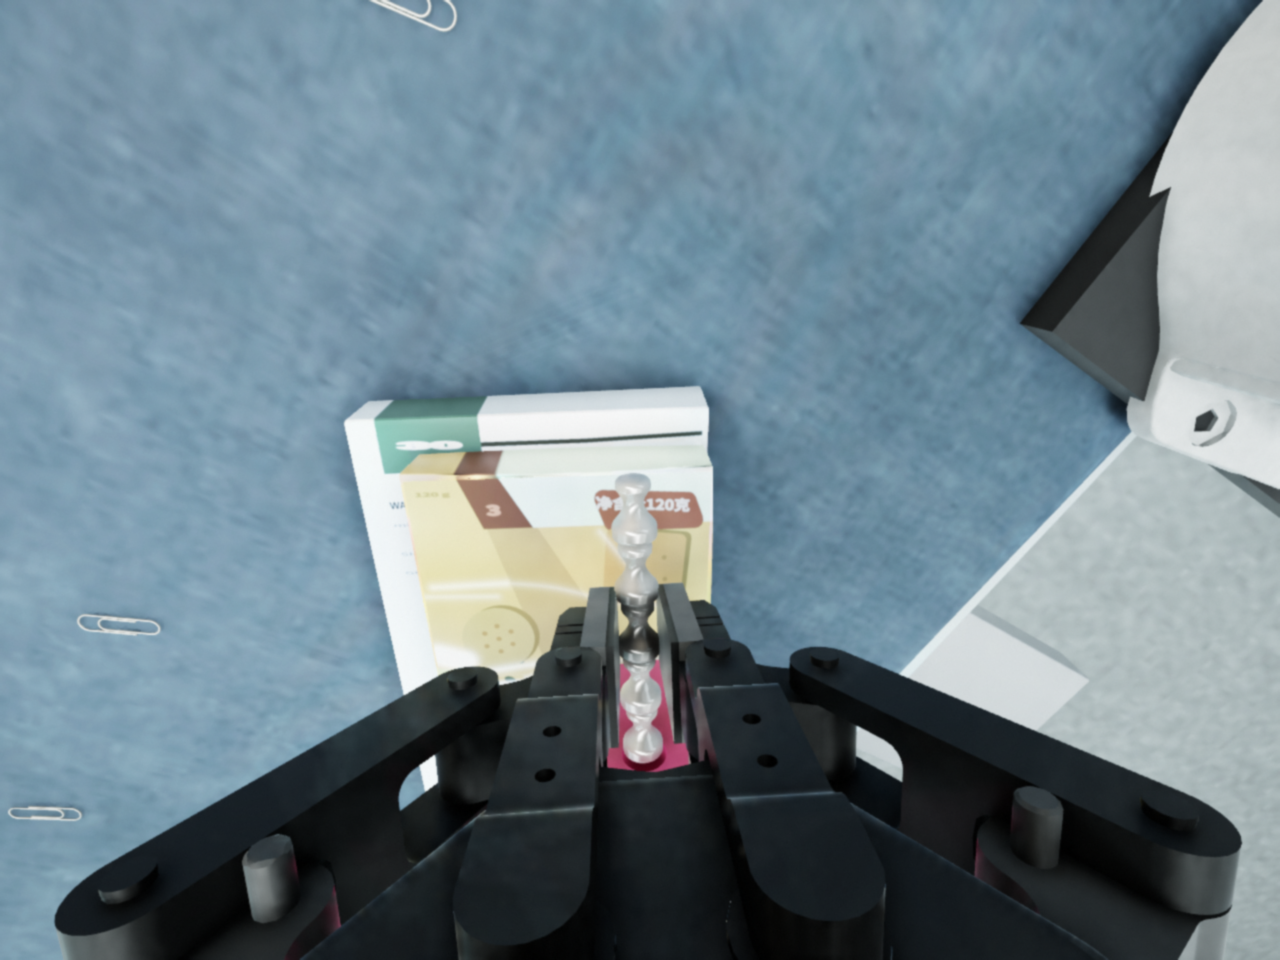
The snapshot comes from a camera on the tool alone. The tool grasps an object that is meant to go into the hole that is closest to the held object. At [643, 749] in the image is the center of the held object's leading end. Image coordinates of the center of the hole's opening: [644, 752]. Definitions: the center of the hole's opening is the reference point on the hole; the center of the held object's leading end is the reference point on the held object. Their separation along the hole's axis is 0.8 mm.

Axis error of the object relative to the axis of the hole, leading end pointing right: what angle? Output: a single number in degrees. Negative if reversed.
0

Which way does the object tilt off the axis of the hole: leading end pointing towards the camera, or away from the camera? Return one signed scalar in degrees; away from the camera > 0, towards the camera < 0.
-4

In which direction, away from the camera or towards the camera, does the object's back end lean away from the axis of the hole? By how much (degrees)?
4° away

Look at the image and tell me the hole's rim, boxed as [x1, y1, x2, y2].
[621, 735, 666, 771]

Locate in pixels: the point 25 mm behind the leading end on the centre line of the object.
[640, 674]

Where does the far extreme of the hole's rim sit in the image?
[643, 735]

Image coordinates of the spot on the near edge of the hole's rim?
[644, 771]

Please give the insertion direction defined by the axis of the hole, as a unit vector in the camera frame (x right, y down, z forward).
[0.03, 0.92, 0.40]

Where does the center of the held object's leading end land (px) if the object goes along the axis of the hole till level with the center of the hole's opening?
[643, 752]
